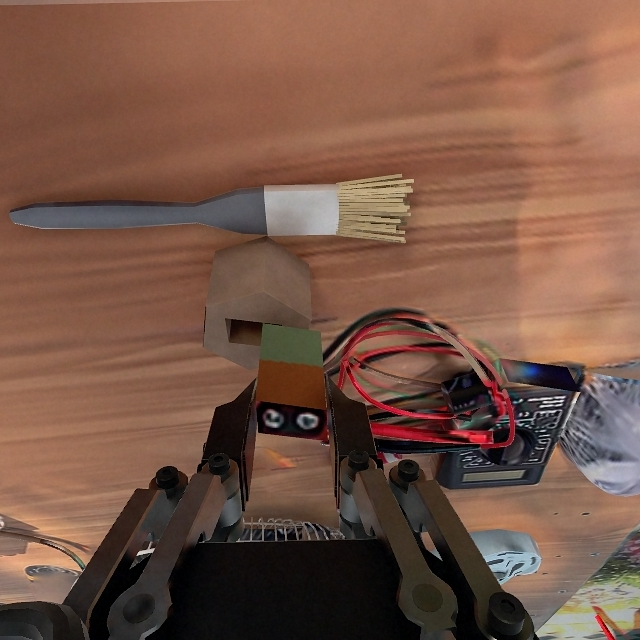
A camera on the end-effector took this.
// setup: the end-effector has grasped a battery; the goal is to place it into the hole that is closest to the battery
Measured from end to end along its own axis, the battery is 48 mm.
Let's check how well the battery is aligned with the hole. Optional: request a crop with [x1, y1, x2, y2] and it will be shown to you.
[210, 180, 470, 440]
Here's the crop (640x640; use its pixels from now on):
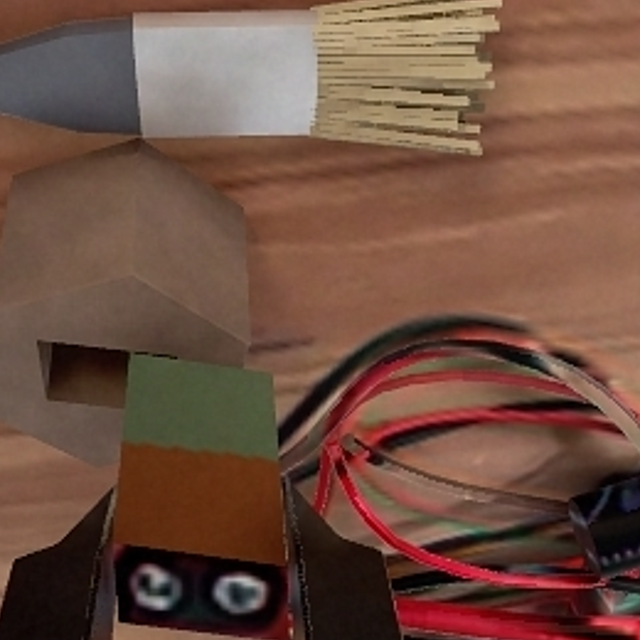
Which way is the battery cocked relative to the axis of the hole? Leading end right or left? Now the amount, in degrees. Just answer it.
Right, 1°
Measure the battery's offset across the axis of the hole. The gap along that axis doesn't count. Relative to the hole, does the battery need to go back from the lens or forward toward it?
Back from the lens, 9.1 mm.
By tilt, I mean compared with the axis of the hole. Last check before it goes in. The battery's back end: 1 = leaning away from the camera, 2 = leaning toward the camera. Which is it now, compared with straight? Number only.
2
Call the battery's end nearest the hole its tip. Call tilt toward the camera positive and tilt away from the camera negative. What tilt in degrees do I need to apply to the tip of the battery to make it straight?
+11°
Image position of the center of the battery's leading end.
[205, 399]
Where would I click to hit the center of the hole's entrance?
[112, 379]
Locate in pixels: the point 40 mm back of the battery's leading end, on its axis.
[204, 557]
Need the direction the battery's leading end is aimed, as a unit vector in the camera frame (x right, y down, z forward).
[-0.04, -0.57, 0.82]
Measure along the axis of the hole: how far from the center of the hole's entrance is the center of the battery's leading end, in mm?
12.8 mm
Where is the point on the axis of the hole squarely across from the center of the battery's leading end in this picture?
[109, 430]
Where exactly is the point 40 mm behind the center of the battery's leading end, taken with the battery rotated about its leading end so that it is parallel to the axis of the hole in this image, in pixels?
[207, 588]
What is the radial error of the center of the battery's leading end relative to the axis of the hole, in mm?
19.5 mm
